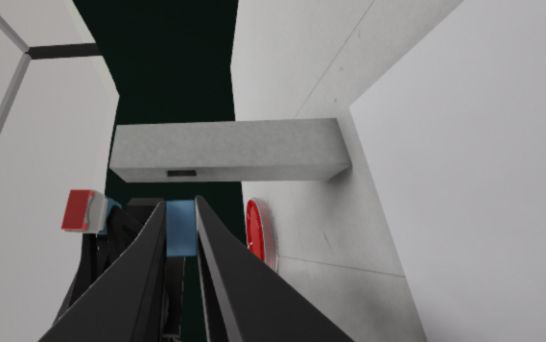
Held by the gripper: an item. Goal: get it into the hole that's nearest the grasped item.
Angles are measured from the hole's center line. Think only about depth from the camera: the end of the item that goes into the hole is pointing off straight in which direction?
Toward the camera
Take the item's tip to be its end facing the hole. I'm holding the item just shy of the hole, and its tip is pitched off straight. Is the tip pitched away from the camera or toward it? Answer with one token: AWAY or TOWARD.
TOWARD
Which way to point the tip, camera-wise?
Away from the camera.
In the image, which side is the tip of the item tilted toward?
Left
